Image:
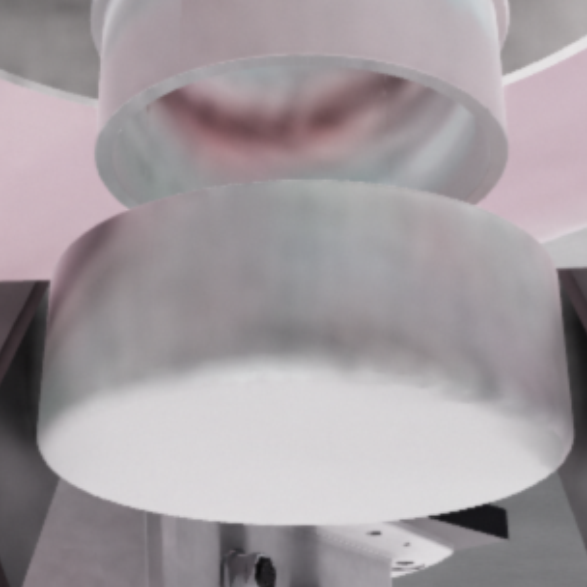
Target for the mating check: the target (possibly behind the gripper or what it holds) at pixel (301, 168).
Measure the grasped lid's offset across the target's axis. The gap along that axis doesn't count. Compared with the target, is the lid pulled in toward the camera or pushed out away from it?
Pushed out
